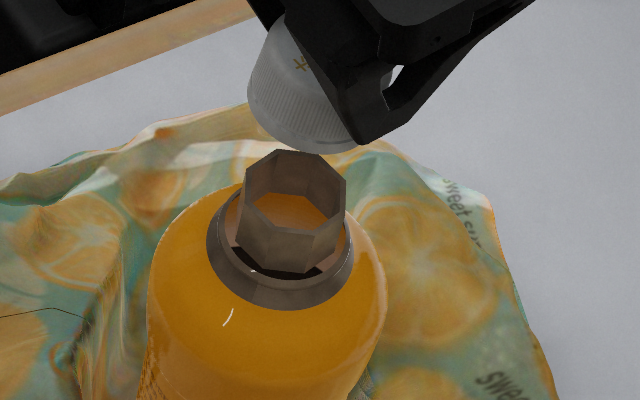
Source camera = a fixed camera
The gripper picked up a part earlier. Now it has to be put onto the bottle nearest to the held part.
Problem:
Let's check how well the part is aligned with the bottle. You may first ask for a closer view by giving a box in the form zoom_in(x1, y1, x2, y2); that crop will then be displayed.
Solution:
zoom_in(130, 0, 430, 300)
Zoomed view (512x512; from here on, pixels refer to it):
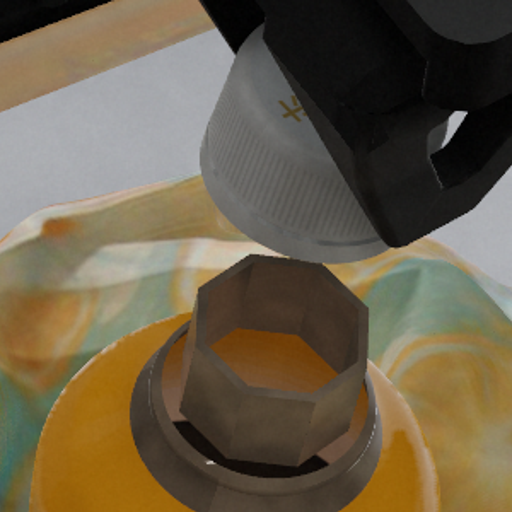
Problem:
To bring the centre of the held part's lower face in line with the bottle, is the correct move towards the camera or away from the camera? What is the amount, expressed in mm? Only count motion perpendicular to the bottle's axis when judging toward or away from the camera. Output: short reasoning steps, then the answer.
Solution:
Leading end at [309, 178], bottle at [283, 326]
Gap along the axis ≈ 16.0 mm
Pushed straight on, it lands at [290, 247]
Its miss has a component of 78.9 px away from the camera
Scale that way ≈ 5.72 px/mm
Offset = 78.9 / 5.72 = 13.8 mm
Answer: Towards, 13.8 mm
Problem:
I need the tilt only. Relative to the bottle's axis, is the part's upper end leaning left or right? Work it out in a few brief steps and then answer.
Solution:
Leading end at [309, 178]
10 mm back along its center line: [327, 129]
If it were straight, that would be at [321, 133]
The difference has a component of 5.4 px right
At about 7.39 px/mm, that's 5.4 / 7.39 = 0.7 mm
Its upper end leans asin(0.7 / 10) = 4° that way, so its leading end points left
Answer: Right
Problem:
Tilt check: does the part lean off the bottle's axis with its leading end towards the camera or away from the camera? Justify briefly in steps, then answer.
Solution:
If it were straight, the part would be seen about 39° from end-on
It's seen about 45° from end-on
Its upper end leans 45 - 39 = 6° away from the camera, so its leading end points towards the camera
Answer: Towards
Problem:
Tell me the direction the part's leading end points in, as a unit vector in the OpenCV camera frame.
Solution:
[-0.25, 0.63, 0.74]
